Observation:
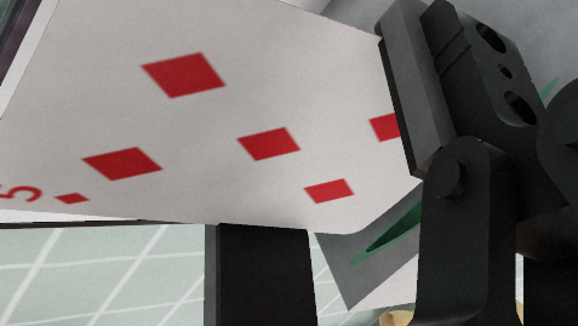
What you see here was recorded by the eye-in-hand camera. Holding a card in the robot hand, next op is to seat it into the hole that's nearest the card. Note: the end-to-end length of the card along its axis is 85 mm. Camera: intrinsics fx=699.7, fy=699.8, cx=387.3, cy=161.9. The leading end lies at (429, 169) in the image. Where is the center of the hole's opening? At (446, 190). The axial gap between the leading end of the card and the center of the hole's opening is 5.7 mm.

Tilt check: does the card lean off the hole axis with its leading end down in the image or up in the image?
down
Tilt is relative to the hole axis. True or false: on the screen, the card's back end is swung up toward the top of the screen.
True
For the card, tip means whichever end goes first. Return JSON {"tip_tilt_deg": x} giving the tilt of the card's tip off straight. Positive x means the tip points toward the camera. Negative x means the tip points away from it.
{"tip_tilt_deg": 4}
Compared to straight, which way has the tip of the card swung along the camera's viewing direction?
Toward the camera
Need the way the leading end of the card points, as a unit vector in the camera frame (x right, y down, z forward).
[0.71, 0.13, 0.69]
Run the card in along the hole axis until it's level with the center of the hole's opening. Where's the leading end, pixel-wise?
(445, 170)
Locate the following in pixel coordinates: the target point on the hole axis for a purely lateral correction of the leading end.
(430, 190)
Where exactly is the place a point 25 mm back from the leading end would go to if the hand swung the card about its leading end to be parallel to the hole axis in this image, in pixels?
(348, 165)
